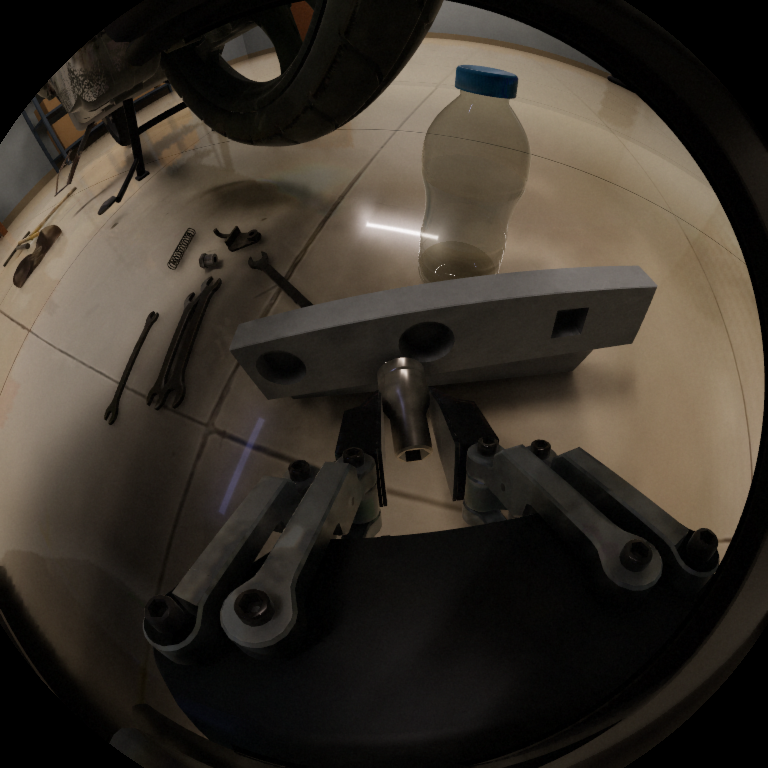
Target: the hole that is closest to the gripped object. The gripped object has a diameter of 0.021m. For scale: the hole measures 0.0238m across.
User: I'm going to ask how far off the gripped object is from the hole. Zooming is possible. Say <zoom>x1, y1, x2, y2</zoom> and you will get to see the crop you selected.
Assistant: <zoom>260, 250, 490, 480</zoom>
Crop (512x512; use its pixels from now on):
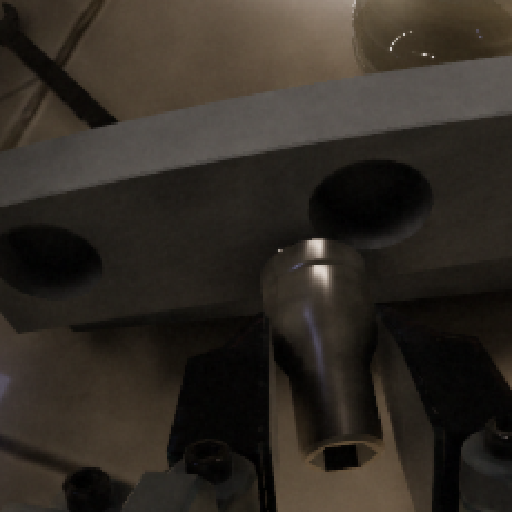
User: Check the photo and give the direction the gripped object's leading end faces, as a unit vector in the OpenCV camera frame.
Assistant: [-0.10, -0.79, 0.60]
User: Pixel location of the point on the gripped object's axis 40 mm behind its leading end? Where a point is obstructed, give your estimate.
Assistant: (341, 447)
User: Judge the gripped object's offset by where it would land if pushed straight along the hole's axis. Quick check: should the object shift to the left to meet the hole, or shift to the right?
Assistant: It should shift to the right.
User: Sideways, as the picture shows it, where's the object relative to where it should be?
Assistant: Too far left
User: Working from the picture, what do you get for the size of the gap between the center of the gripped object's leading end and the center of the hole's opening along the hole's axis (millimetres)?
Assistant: 1.2 mm
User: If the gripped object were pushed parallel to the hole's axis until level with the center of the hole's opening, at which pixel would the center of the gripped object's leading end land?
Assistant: (311, 262)
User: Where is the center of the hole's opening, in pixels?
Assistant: (371, 207)
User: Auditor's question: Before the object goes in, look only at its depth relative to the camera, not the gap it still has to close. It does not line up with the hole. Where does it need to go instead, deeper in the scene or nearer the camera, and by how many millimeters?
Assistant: Nearer the camera, 13.4 mm
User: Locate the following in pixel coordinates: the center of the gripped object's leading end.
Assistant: (312, 267)
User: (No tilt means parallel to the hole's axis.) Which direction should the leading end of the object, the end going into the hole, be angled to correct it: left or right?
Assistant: right
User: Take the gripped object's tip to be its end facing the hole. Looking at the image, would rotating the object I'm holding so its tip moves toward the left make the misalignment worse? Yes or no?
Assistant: Yes
